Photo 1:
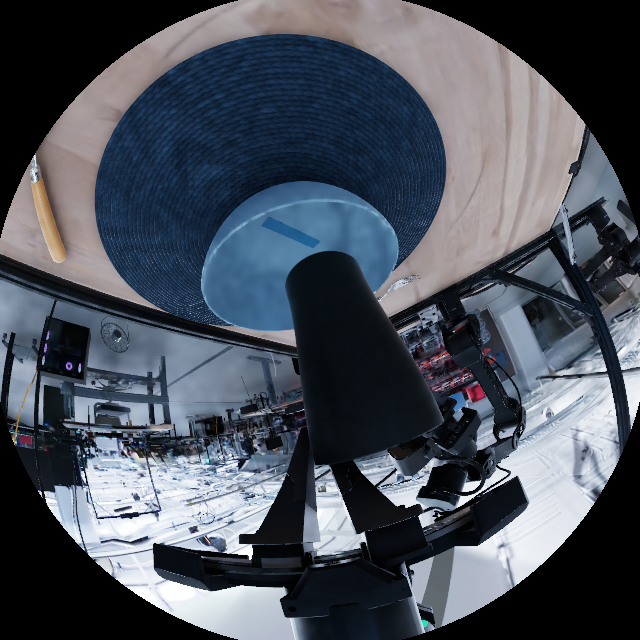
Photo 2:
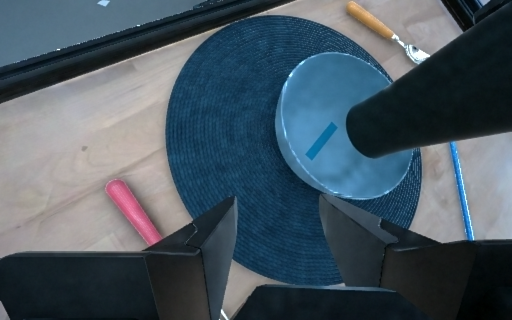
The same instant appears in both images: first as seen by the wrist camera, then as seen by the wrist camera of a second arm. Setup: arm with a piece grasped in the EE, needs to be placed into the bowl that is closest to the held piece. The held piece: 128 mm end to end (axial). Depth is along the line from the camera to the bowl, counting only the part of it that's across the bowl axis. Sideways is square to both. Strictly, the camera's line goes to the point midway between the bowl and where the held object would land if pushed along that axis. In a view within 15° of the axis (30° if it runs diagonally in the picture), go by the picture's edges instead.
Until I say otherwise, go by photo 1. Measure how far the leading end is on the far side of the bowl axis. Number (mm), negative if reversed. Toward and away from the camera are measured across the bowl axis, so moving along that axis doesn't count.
-8.6
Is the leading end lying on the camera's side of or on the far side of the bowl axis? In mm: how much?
camera's side, 8.6 mm
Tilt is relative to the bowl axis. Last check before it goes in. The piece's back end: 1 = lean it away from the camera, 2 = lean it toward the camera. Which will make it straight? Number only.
1
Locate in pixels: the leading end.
[322, 278]
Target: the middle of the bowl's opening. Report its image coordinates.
[305, 285]
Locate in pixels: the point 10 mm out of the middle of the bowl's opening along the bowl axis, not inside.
[308, 295]
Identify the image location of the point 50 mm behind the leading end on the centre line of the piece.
[341, 331]
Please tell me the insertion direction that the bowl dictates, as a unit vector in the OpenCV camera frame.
[-0.27, -0.87, 0.41]
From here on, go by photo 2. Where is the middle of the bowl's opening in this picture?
[352, 120]
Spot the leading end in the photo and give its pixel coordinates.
[366, 131]
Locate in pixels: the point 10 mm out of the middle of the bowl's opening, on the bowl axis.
[359, 117]
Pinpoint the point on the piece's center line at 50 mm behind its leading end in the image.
[413, 111]
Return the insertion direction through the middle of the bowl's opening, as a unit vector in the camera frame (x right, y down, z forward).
[-0.28, 0.22, 0.93]
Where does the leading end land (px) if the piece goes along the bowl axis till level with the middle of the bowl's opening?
[363, 132]
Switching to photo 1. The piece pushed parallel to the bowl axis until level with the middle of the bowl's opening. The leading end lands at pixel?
[321, 274]
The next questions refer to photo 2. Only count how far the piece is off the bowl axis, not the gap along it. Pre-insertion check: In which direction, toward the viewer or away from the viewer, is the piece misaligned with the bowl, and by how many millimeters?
Away from the viewer, 4.1 mm
